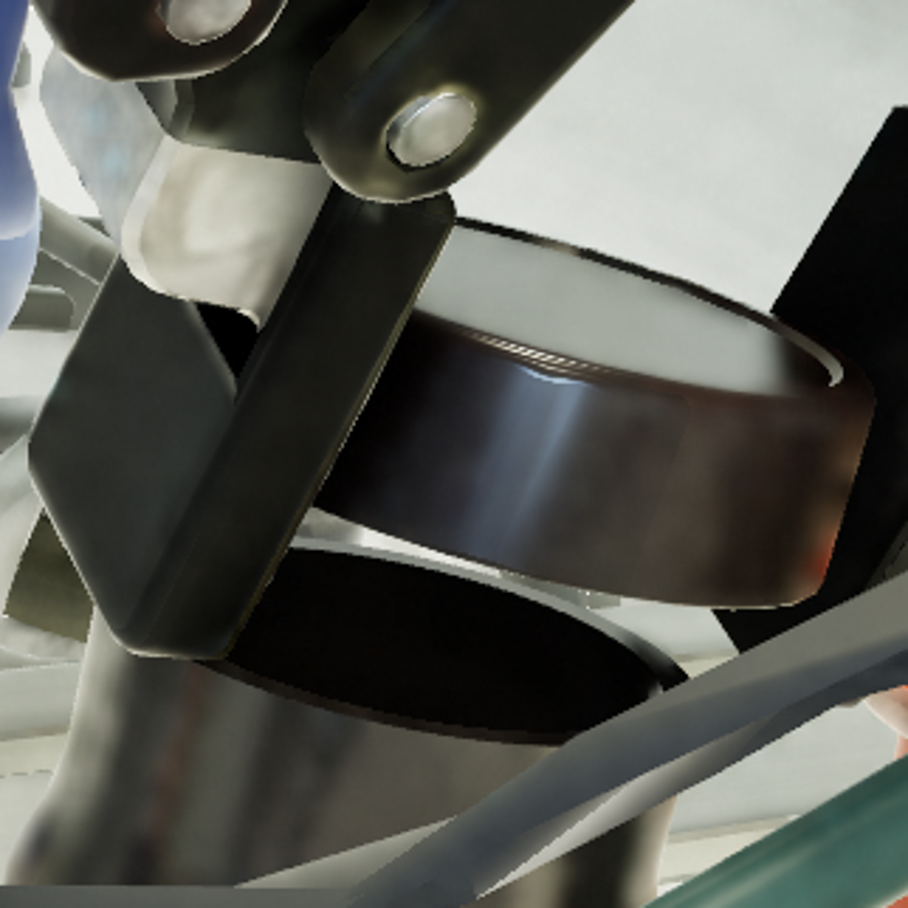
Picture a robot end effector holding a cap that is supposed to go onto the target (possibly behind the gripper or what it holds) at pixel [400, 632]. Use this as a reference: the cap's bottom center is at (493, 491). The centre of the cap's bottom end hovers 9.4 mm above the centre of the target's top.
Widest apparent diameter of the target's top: 614 px
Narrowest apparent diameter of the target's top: 173 px
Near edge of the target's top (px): (379, 723)
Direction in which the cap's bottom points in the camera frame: [-0.26, 0.94, 0.22]
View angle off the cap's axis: 77.8 degrees
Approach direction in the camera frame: [-0.20, 0.95, 0.26]
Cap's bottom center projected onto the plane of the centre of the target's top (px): (464, 624)
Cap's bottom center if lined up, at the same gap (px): (429, 497)
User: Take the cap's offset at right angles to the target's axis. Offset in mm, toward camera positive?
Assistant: -5 mm
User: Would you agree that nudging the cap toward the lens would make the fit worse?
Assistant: No
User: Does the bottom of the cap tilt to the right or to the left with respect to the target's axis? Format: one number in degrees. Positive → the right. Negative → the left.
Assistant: -3.6
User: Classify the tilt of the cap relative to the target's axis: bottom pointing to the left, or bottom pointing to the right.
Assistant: Left
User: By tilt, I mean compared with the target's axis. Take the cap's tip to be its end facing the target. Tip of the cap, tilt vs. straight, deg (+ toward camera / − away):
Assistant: 2.4°
